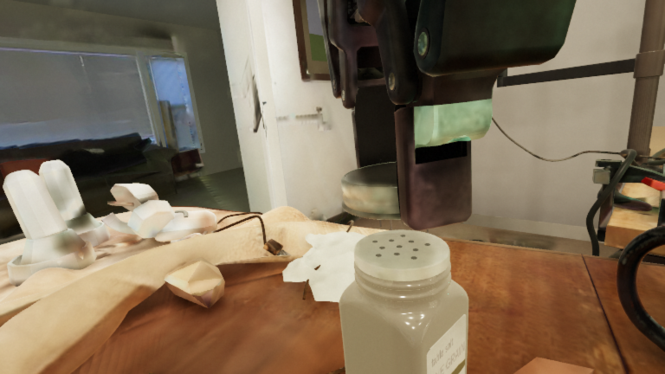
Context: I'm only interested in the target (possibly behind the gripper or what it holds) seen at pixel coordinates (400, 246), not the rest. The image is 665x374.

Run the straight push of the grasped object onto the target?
Not yet. Tilt the grasped object's upper end 2° right, pivoting on its leading end. Shift the grasped object 3.1 mm to the far side. Then push it straight on.
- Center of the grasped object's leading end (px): (398, 199)
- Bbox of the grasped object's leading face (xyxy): [342, 184, 459, 220]
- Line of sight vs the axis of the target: 65°
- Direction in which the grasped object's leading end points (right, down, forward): [0.13, 0.96, 0.25]
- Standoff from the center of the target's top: 21.2 mm
